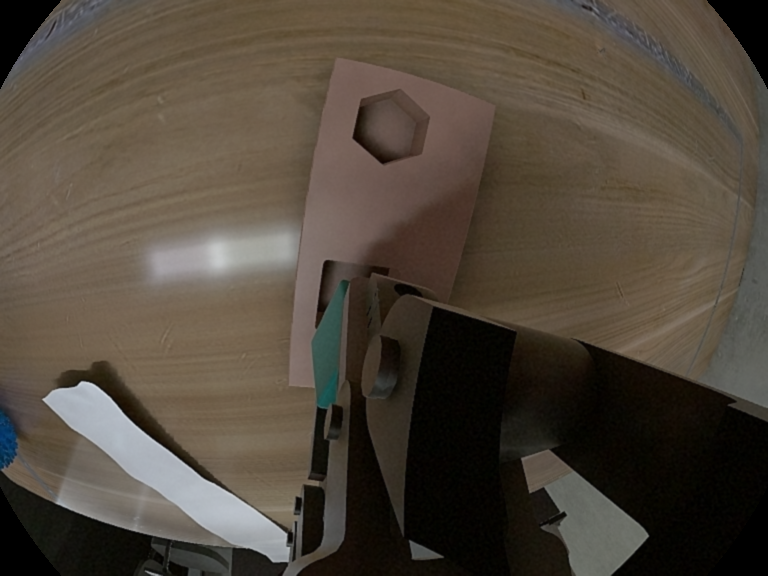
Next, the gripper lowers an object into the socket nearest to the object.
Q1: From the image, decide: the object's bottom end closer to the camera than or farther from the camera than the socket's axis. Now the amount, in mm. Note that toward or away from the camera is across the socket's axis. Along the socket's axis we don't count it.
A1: 0.1 mm farther
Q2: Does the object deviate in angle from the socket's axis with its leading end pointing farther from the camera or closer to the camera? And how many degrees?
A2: 11.8° closer
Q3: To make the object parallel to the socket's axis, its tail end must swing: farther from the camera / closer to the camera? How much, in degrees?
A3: 11.8° closer
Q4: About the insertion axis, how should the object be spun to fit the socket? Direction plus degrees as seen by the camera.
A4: CCW 13.5°
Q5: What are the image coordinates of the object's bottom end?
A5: (363, 321)
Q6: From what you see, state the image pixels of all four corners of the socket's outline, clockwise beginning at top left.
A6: (323, 259), (402, 269), (386, 335), (314, 329)
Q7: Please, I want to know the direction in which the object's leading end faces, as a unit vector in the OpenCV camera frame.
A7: [-0.24, -0.55, 0.80]
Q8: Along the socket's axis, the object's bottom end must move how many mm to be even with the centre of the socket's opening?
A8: 16.1 mm
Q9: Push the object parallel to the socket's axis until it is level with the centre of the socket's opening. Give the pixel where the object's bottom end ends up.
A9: (357, 300)
